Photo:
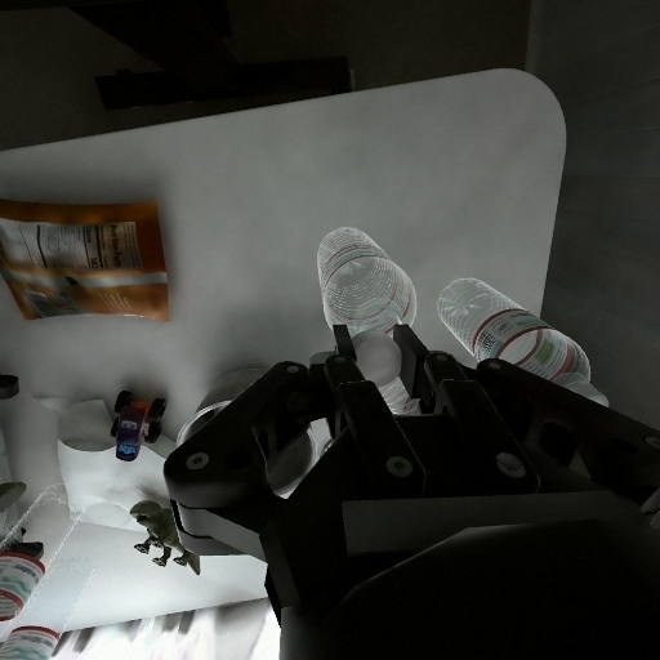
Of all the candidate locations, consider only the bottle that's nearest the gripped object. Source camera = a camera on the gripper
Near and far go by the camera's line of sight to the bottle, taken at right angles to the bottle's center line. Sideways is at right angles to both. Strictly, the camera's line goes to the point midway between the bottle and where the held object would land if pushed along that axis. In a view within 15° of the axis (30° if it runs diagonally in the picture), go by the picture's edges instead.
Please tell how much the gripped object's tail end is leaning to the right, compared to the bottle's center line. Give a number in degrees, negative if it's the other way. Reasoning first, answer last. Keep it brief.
Leading end at (371, 355)
10 mm back along its center line: (375, 362)
If it were straight, that would be at (375, 366)
The difference has a component of 1.8 px to the right
At about 2.09 px/mm, that's 1.8 / 2.09 = 0.9 mm
Its tail end leans asin(0.9 / 10) = 5° that way, so its leading end points to the left
So: +5
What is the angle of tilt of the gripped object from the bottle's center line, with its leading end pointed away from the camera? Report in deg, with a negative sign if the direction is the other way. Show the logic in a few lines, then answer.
If it were straight, the gripped object would be seen about 33° from end-on
It's seen about 22° from end-on
Its tail end leans 33 - 22 = 11° nearer to the camera, so its leading end points further from the camera
So: +11
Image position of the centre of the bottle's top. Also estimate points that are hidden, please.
(380, 328)
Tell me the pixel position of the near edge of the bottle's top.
(372, 307)
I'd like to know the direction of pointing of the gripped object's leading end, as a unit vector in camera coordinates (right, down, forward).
[-0.07, -0.24, 0.97]
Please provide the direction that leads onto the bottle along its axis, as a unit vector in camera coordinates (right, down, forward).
[-0.08, -0.44, 0.89]
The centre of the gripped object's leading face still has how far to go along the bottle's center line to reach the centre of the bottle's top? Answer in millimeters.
25.7 mm
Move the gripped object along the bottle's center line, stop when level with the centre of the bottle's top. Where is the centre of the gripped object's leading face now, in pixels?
(362, 333)
